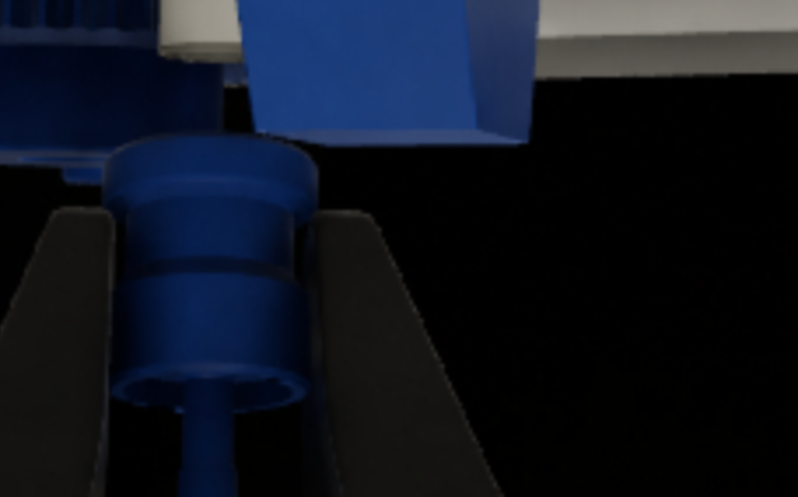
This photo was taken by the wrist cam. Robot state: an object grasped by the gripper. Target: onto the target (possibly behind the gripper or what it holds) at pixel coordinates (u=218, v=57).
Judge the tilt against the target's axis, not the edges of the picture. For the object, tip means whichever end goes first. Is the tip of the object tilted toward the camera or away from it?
away
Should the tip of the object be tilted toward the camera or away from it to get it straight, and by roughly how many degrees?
Toward the camera, 15°
